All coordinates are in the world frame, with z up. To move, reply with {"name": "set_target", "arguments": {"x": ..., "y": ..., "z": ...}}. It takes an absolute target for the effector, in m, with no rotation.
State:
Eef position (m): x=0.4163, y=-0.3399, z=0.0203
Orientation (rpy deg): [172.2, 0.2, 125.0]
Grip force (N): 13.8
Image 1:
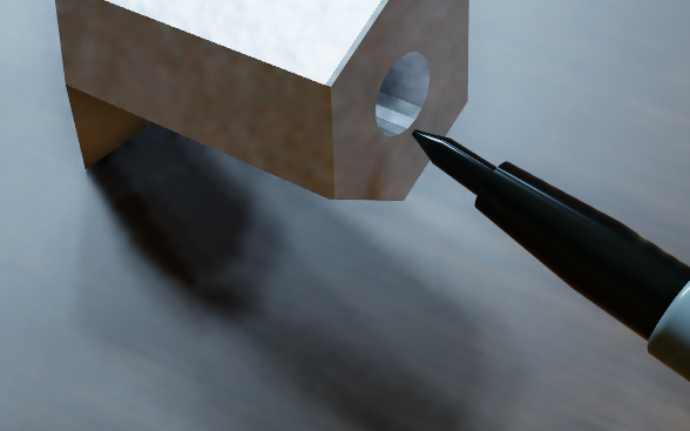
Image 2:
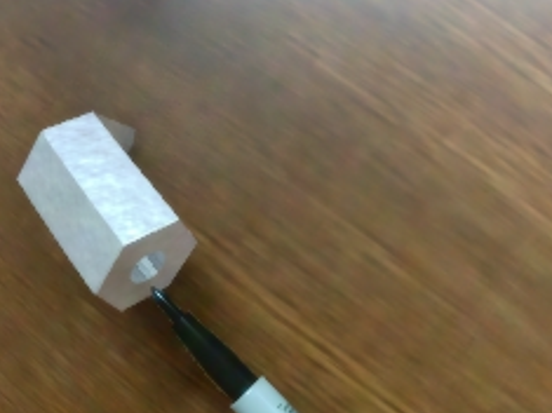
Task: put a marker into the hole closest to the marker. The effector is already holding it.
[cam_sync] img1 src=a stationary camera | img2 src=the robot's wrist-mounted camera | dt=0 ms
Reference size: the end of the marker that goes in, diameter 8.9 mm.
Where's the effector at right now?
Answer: x=0.4163, y=-0.3399, z=0.0203
